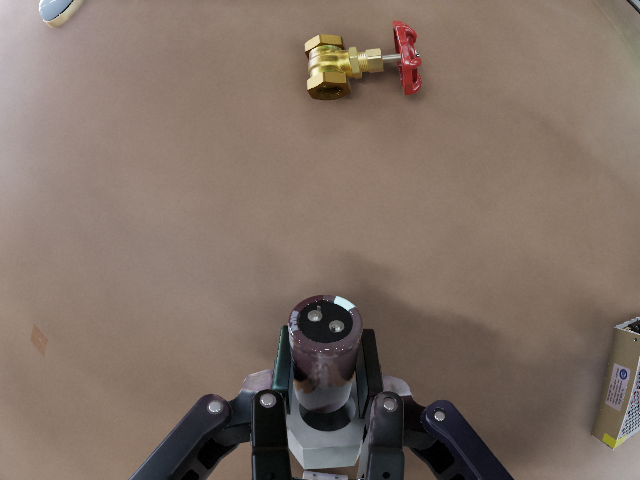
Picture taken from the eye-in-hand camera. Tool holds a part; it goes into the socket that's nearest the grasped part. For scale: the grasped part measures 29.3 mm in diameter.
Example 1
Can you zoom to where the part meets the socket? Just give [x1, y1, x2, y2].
[170, 220, 430, 480]
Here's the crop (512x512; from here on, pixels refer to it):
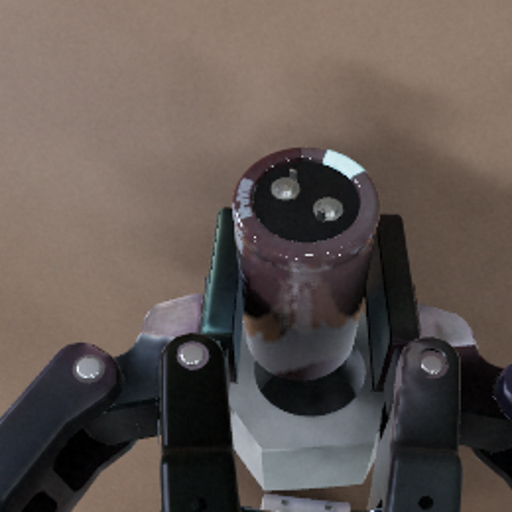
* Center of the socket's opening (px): (309, 369)
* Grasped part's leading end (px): (300, 333)
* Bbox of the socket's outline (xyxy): [254, 326, 365, 416]
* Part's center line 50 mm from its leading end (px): (305, 228)
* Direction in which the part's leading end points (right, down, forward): [-0.01, 0.81, 0.59]
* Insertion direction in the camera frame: [-0.01, 0.89, 0.46]
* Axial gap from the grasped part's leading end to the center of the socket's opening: 9.7 mm
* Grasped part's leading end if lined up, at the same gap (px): (310, 351)
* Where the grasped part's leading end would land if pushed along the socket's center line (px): (299, 352)
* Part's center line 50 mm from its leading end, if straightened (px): (304, 202)
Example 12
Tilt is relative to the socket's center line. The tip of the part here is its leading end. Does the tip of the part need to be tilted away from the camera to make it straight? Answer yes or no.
no
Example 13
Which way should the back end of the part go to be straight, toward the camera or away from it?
Away from the camera, by 8°.
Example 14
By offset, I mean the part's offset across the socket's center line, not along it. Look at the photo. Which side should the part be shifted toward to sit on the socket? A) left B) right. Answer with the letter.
B
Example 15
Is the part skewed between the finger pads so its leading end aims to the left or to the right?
Right
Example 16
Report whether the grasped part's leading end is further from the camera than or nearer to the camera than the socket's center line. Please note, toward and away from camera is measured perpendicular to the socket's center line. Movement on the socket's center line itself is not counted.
Further
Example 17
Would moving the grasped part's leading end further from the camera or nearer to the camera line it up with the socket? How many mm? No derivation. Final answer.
Nearer, 5.7 mm
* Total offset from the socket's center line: 6.4 mm
